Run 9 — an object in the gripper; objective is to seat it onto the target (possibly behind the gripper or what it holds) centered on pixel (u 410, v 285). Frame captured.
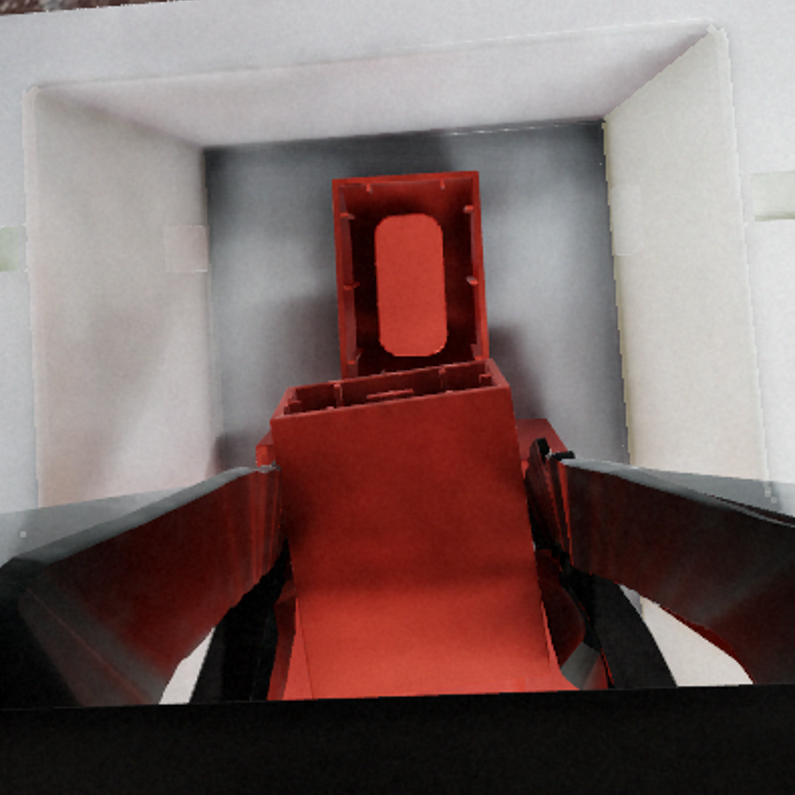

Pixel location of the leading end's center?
(407, 494)
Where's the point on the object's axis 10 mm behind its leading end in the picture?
(409, 526)
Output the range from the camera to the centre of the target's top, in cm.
14.4 cm
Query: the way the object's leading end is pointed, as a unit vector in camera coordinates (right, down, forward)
[0.03, -0.03, 1.00]
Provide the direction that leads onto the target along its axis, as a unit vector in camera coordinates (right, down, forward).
[0.09, 0.04, 1.00]
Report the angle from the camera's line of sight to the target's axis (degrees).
3.9
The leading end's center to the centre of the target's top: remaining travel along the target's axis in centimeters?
Can't tell exactly from nearly end-on: probably 2.90 to 4.50 cm. A look from the side would settle it.
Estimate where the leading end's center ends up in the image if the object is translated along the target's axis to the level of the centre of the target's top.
(415, 426)
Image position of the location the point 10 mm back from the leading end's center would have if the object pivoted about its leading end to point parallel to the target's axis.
(404, 521)
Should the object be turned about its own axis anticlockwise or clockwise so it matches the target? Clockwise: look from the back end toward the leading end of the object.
Clockwise
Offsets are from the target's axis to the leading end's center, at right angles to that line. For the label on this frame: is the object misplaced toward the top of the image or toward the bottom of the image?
Bottom
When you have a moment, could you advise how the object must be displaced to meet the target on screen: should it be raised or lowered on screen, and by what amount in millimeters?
Raised, 30.0 mm
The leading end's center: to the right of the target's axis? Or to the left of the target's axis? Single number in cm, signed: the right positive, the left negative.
0.11
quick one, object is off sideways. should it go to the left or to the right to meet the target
to the left
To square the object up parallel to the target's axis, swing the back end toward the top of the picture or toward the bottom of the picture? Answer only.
Up
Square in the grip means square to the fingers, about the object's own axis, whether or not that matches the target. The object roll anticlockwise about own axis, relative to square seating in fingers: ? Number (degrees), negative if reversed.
5.3
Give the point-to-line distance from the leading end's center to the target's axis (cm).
3.00
